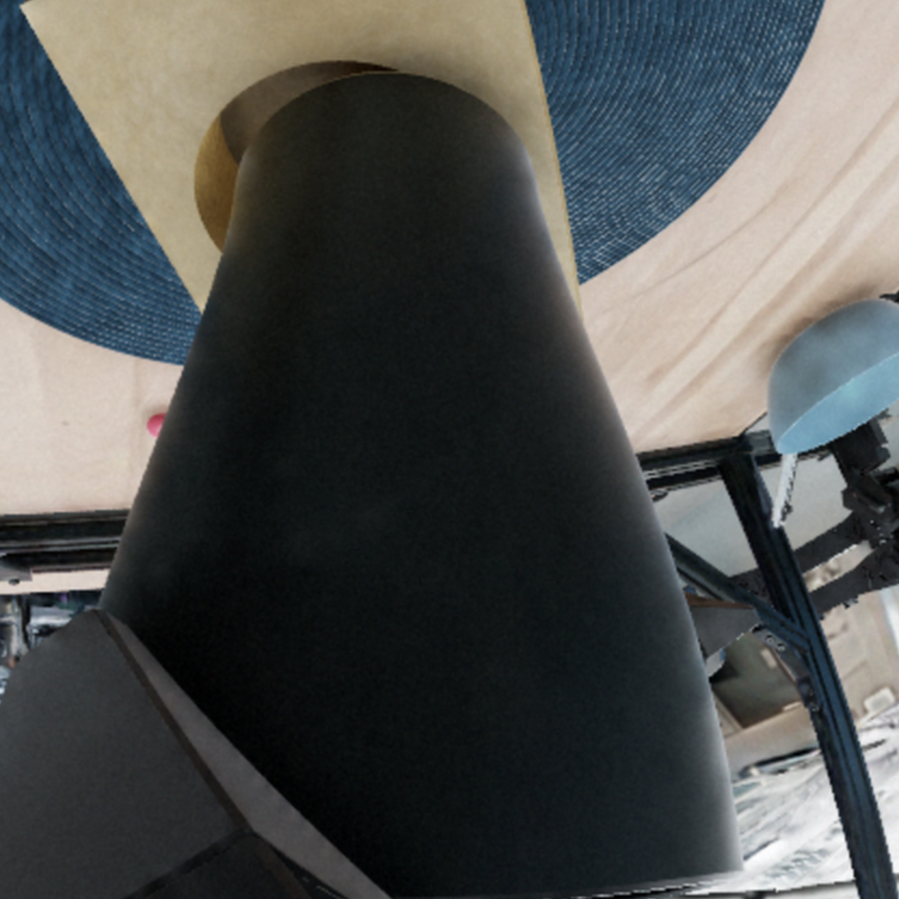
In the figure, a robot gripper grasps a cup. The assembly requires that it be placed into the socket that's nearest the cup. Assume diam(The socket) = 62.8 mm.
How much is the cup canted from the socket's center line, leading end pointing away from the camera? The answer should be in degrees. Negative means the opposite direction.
0

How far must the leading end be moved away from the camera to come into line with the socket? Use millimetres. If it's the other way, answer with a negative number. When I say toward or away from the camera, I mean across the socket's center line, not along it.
0.5
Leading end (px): (385, 199)
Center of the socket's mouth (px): (342, 197)
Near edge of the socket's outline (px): (341, 60)
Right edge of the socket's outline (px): (491, 201)
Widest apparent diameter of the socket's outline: 299 px
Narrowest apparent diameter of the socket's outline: 245 px
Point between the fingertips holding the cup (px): (120, 653)
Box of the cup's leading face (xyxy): [241, 67, 528, 305]
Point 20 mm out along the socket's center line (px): (339, 258)
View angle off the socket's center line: 35°
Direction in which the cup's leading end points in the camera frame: [0.07, -0.71, 0.70]
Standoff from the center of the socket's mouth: 1.1 mm
